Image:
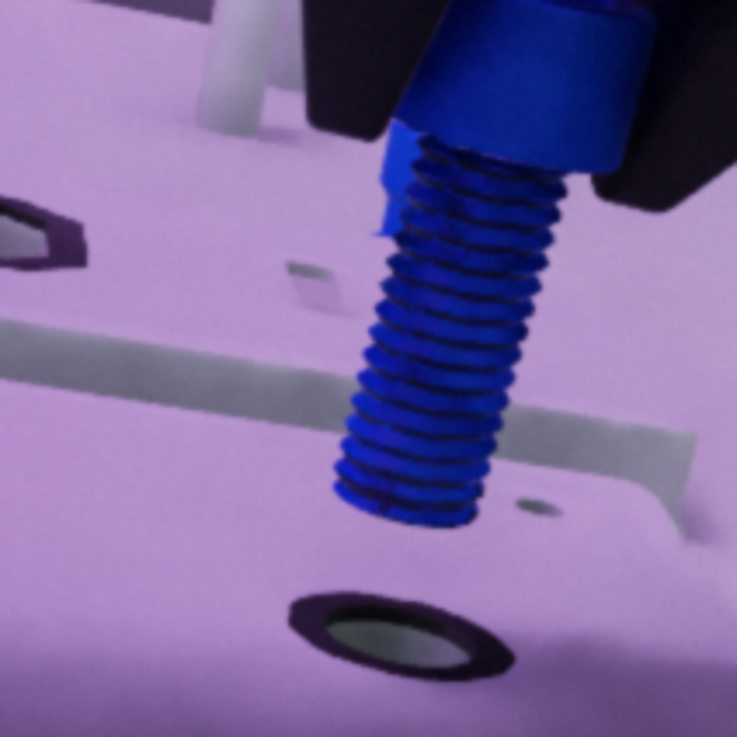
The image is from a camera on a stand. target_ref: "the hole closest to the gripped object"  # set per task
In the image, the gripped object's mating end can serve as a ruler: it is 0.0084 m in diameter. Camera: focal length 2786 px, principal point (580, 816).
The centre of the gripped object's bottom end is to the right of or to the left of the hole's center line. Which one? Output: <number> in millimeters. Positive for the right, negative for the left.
-1.3
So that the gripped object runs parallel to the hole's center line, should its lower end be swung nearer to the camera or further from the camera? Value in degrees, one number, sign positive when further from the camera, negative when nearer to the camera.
0.6
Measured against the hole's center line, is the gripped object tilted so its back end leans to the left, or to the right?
Right
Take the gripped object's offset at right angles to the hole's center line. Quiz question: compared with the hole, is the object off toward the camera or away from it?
Toward it
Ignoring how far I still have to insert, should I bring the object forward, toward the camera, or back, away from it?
I should bring it back.
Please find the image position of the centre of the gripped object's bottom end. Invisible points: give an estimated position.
(403, 501)
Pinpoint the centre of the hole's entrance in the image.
(400, 635)
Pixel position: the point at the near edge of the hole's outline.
(394, 662)
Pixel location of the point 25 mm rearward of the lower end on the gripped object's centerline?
(513, 43)
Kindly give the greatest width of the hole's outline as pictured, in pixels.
155 px
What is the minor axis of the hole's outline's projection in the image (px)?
52 px
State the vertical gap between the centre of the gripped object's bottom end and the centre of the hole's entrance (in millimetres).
8.5 mm
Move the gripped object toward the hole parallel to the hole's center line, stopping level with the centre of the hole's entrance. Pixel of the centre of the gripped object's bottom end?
(373, 646)
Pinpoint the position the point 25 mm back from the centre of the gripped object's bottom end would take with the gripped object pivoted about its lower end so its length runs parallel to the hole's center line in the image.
(499, 40)
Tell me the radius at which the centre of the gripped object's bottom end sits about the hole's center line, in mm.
2.9 mm
